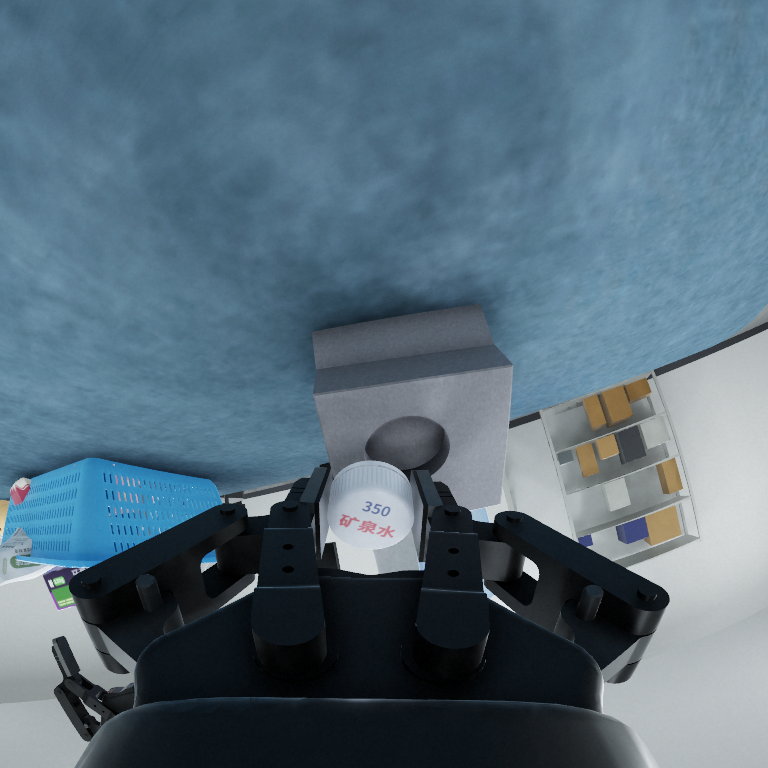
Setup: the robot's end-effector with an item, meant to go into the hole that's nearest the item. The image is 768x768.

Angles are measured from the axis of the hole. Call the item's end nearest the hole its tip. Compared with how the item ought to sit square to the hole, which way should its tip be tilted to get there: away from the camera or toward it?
Toward it

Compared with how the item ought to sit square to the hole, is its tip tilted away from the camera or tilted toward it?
Away from the camera

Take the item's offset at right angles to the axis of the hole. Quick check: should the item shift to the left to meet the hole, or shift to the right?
It should shift to the right.

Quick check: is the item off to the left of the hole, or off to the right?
It's off to the left.

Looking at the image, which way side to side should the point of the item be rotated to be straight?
Left

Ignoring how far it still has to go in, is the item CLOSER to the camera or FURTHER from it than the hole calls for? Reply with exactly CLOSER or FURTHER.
FURTHER

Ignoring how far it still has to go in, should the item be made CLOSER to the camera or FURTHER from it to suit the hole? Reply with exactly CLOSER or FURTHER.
CLOSER

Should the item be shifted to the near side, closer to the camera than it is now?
Yes
